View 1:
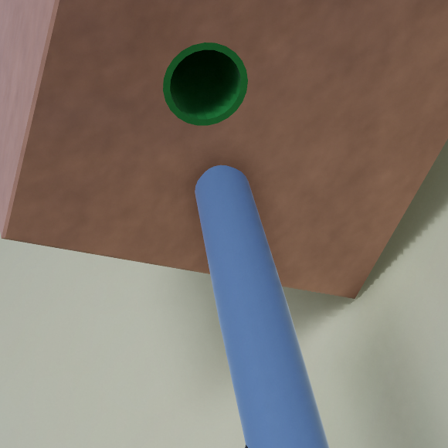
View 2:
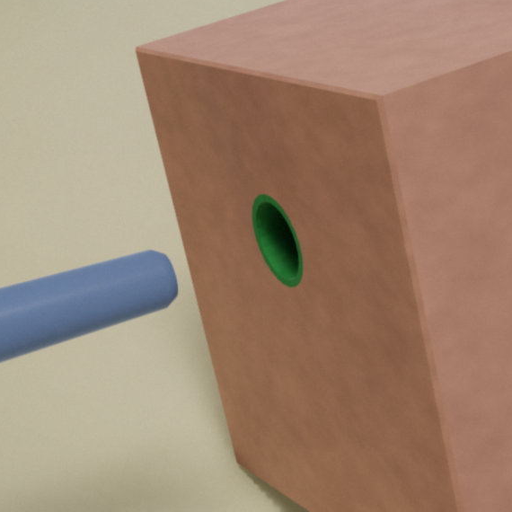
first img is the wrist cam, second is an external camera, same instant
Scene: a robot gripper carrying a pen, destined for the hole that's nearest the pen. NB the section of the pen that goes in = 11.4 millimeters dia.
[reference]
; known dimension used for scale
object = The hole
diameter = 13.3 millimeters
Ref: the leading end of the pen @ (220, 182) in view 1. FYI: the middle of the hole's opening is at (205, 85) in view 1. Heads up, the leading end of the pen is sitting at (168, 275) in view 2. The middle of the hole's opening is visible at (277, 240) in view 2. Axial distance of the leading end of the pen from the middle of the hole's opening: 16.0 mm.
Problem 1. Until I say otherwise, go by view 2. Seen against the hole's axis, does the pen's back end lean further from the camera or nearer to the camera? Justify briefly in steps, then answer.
Leading end at (168, 275)
20 mm back along its center line: (52, 309)
If it were straight, that would be at (57, 318)
The difference has a component of 1.8 px further from the camera
At about 1.68 px/mm, that's 1.8 / 1.68 = 1.1 mm
Its back end leans asin(1.1 / 20) = 3° that way, so its leading end points nearer to the camera
=> Further
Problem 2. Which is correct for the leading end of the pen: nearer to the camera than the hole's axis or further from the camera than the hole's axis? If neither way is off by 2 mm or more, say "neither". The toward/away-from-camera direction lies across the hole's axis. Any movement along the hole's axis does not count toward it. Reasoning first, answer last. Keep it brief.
View 2: leading end at (168, 275), hole at (277, 240)
View 1: leading end at (220, 182), hole at (205, 85)
Let g be the gap along the axis, d the offset away from view 2's camera, and s the offset downward in view 2
s ≈ -1.0 mm
In view 2 it looks 18.5 mm out along the axis: 0.92 g + 0.4 d = 18.5
In view 1 it looks 15.6 mm out along the axis: 0.52 g + 0.79 d + 0.33 s = 15.6
Solving: g = 15.9 mm, d = 9.7 mm
=> Further
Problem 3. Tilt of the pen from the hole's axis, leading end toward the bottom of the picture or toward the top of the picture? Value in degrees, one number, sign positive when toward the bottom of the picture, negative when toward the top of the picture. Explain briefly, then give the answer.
Leading end at (168, 275)
20 mm back along its center line: (52, 309)
If it were straight, that would be at (57, 318)
The difference has a component of 9.6 px toward the top of the picture
At about 6.31 px/mm, that's 9.6 / 6.31 = 1.5 mm
Its back end leans asin(1.5 / 20) = 4° that way, so its leading end points toward the bottom of the picture
=> 4
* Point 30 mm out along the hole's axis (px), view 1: (247, 181)
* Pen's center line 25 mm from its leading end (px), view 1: (244, 278)
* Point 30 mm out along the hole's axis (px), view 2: (110, 304)
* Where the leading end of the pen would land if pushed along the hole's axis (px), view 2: (253, 243)
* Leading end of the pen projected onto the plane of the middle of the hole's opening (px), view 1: (200, 133)
